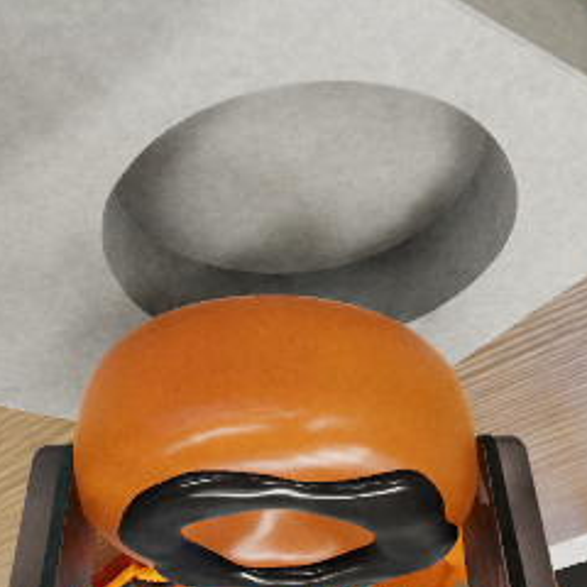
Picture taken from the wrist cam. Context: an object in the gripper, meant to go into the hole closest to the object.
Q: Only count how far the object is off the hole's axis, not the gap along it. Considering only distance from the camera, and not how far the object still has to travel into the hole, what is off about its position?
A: It is too far from the camera
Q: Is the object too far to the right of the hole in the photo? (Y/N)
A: N
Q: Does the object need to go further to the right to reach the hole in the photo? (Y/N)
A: Y
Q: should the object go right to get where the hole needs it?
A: yes
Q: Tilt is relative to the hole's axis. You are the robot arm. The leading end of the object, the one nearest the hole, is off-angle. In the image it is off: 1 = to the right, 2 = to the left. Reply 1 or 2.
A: 1
